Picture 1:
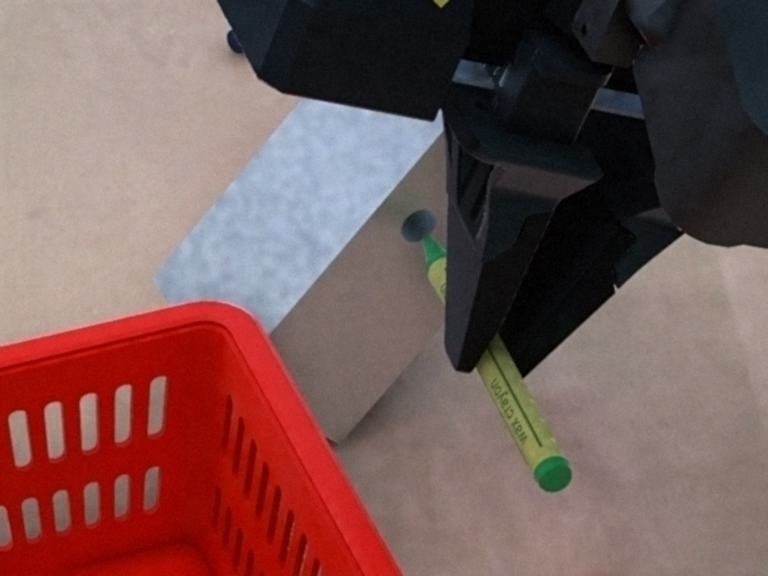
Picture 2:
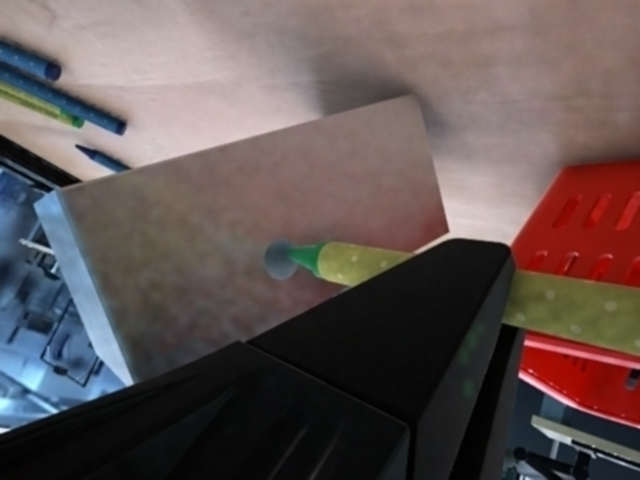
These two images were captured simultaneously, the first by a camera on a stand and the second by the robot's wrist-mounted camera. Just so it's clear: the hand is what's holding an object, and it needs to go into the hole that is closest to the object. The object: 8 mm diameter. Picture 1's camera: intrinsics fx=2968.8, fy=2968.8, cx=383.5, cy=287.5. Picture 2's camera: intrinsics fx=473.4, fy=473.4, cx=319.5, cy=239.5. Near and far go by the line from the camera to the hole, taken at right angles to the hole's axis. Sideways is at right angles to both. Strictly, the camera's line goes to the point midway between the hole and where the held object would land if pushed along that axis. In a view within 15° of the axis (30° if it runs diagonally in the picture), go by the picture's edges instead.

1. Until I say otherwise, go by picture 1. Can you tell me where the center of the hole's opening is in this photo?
(418, 225)
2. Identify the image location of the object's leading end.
(426, 237)
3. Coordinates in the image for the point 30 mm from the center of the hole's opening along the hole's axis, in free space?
(476, 298)
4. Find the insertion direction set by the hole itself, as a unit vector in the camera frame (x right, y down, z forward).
[-0.43, -0.57, 0.71]
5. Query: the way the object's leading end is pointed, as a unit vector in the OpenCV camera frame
[-0.29, -0.57, 0.77]
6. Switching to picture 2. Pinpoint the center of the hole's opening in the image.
(281, 259)
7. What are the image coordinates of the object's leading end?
(289, 252)
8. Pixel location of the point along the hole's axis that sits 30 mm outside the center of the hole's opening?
(367, 265)
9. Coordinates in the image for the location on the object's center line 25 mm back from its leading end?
(372, 269)
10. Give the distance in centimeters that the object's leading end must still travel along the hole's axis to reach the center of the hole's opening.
0.30 cm
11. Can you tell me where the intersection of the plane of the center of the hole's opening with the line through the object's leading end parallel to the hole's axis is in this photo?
(282, 252)
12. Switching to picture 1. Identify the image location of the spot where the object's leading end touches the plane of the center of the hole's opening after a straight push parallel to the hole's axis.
(420, 230)
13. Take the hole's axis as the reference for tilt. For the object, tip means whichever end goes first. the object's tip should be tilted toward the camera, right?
yes
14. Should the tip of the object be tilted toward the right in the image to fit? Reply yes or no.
no
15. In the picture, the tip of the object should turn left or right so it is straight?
left
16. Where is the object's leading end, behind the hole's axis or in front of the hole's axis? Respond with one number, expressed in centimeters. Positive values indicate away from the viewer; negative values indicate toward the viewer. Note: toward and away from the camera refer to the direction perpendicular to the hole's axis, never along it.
0.16
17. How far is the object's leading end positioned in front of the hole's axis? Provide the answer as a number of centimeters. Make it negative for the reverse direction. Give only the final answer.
-0.16
